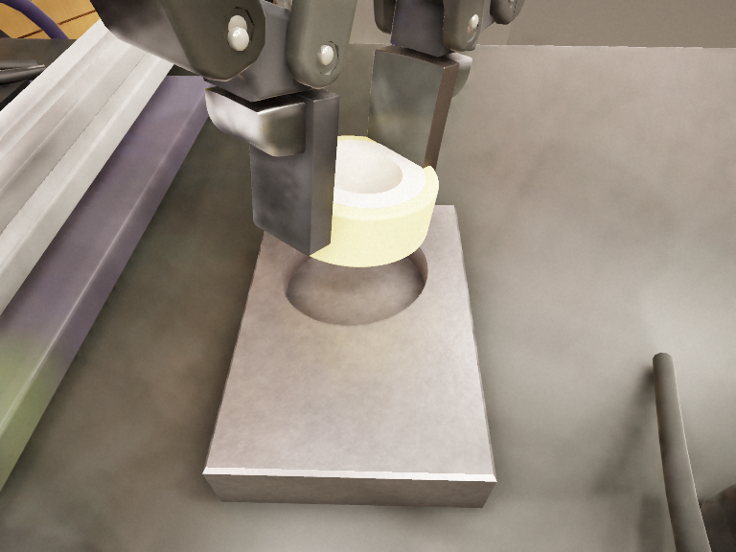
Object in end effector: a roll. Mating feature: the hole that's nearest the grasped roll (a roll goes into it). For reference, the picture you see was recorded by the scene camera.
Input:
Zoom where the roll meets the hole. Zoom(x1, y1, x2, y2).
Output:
zoom(240, 130, 490, 380)
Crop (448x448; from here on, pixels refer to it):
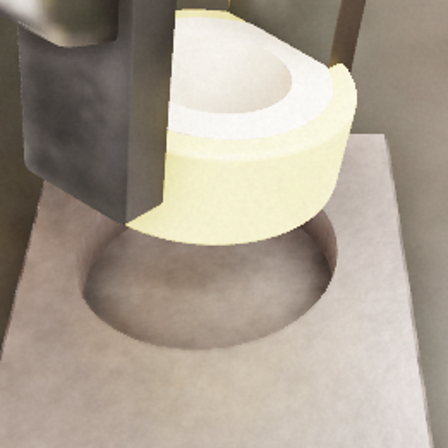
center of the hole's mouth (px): [207, 249]
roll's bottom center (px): [205, 162]
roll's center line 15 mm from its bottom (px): [216, 82]
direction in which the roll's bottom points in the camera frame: [-0.13, 0.71, 0.69]
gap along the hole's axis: 16.0 mm
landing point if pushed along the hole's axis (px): [207, 231]
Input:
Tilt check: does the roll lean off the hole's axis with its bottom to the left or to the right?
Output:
left
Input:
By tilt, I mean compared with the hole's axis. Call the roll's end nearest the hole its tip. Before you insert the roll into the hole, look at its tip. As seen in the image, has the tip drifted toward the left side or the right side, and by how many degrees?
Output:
The left side, 8 degrees
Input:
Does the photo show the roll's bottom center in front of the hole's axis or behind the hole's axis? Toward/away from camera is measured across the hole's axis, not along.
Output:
behind
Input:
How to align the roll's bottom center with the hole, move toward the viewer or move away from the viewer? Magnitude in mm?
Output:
toward, 4.2 mm
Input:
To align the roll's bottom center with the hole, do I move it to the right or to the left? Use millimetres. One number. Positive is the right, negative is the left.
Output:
-0.2
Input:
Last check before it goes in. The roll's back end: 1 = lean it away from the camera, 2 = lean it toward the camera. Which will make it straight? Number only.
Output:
2
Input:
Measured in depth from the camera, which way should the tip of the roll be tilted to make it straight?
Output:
Away from the camera
